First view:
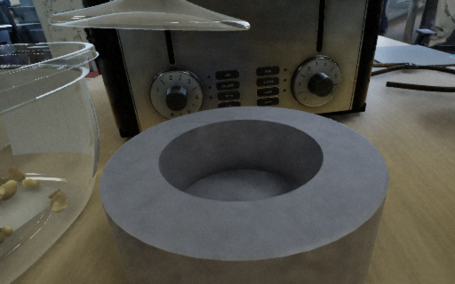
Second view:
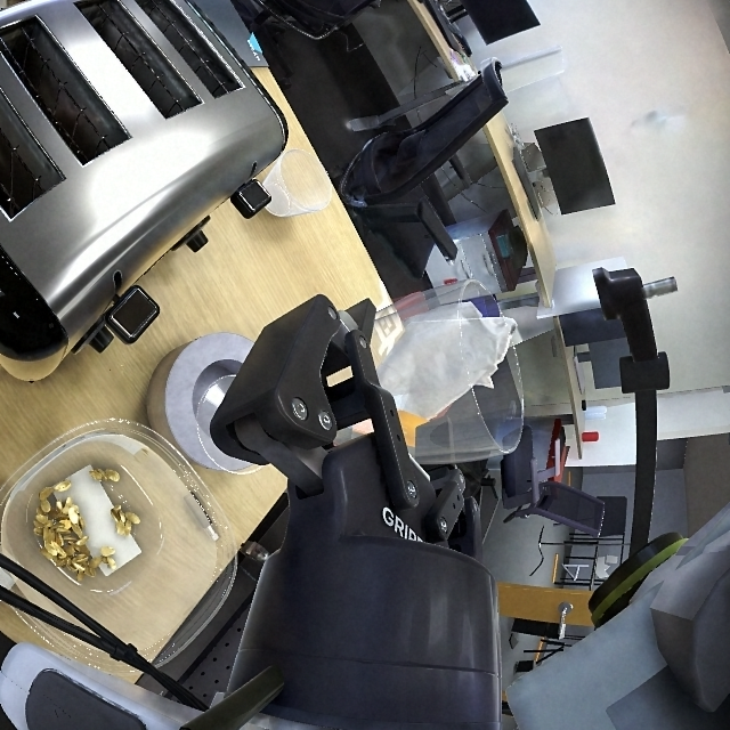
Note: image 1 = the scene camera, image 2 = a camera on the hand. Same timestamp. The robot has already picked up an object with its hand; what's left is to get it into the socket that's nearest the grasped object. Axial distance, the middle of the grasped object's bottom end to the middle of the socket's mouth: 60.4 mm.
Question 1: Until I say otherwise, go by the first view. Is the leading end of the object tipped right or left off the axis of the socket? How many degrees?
Left, 6°
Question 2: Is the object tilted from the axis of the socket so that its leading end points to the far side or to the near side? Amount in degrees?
Near side, 3°
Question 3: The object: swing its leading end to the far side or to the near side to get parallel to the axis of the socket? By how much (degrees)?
Far side, 3°
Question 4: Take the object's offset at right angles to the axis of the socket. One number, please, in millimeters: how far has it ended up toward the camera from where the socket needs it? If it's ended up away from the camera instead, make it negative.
-8 mm
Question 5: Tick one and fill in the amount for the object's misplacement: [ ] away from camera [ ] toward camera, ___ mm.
Away from camera, 8 mm
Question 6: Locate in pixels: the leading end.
[157, 27]
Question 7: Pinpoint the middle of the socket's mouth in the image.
[239, 150]
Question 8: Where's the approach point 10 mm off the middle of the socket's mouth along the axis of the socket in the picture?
[238, 132]
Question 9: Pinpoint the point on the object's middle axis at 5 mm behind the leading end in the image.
[156, 14]
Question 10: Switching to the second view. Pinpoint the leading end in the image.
[240, 424]
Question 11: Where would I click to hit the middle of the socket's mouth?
[230, 401]
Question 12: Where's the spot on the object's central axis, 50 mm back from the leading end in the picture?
[278, 416]
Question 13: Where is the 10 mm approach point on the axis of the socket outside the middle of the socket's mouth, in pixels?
[235, 401]
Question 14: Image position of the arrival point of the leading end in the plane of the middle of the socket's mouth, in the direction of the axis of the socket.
[207, 423]
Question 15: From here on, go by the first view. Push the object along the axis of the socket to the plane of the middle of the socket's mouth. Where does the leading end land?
[177, 150]
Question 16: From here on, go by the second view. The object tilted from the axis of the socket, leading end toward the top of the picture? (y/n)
No
